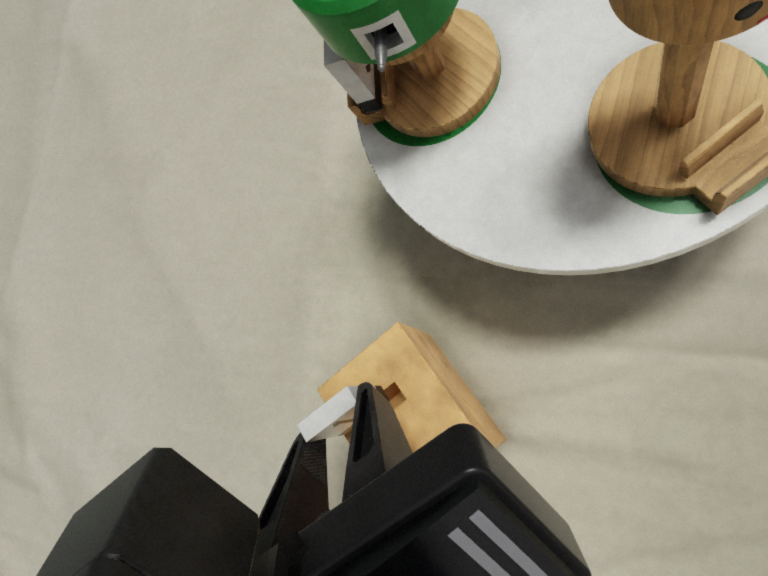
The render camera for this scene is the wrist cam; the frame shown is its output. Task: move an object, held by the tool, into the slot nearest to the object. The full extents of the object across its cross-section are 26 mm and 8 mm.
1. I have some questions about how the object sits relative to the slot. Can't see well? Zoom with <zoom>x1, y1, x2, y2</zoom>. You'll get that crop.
<zoom>290, 340, 450, 500</zoom>
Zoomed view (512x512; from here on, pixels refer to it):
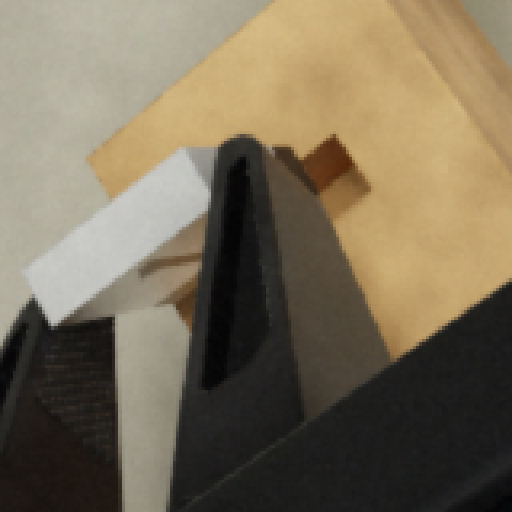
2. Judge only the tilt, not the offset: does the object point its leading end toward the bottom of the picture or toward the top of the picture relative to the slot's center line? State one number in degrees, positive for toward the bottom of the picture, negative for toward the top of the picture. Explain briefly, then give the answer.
Leading end at [237, 223]
30 mm back along its center line: [135, 235]
If it were straight, that would be at [130, 225]
The difference has a component of 10.6 px toward the bottom of the picture
At about 8.54 px/mm, that's 10.6 / 8.54 = 1.2 mm
Its rear end leans asin(1.2 / 30) = 2° that way, so its leading end points toward the top of the picture
=> -2
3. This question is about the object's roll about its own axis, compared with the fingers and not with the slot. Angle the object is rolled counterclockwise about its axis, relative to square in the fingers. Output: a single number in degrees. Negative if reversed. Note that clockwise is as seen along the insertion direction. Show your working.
Across its leading end, its midline runs from [222, 199] to [252, 247]
Square in the fingers, that would run from [223, 199] to [251, 248]
So it's rolled about 0°
=> 0
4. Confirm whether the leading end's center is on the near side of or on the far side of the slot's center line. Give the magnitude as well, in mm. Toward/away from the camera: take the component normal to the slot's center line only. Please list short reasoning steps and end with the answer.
Leading end at [237, 223], slot at [278, 221]
Gap along the axis ≈ 5.9 mm
Pushed straight in, it lands at [255, 223]
Its miss has a component of 23.3 px to the far side
Scale that way ≈ 6.57 px/mm
Offset = 23.3 / 6.57 = 3.5 mm
=> far side, 3.5 mm
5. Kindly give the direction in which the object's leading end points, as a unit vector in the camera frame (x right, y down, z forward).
[0.37, 0.16, 0.91]
